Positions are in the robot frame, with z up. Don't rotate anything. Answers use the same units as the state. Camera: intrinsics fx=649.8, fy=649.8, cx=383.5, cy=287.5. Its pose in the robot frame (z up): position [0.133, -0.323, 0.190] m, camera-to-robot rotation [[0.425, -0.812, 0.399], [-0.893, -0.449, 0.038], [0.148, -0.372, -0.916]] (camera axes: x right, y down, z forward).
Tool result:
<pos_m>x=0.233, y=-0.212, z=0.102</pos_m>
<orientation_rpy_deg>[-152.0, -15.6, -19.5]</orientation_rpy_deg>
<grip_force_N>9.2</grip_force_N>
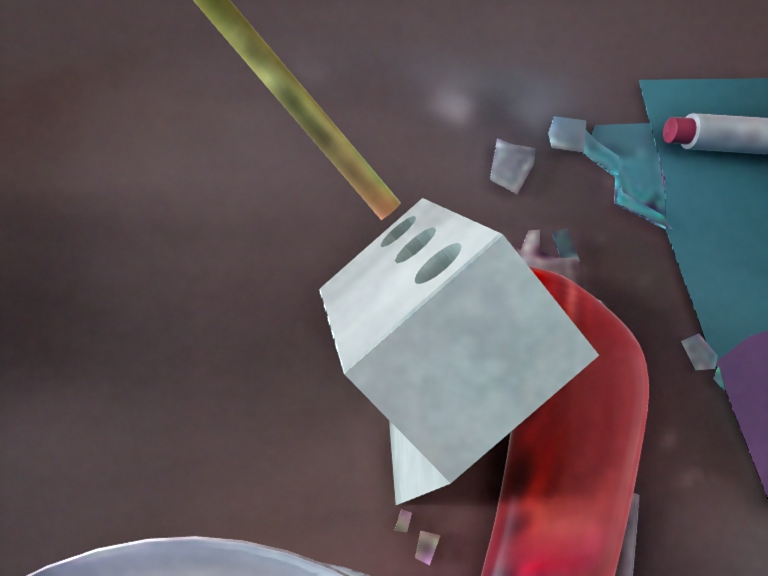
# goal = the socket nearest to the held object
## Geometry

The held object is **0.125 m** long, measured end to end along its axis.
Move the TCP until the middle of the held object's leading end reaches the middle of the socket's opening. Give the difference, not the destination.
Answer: x=-0.005, y=-0.008, z=0.000
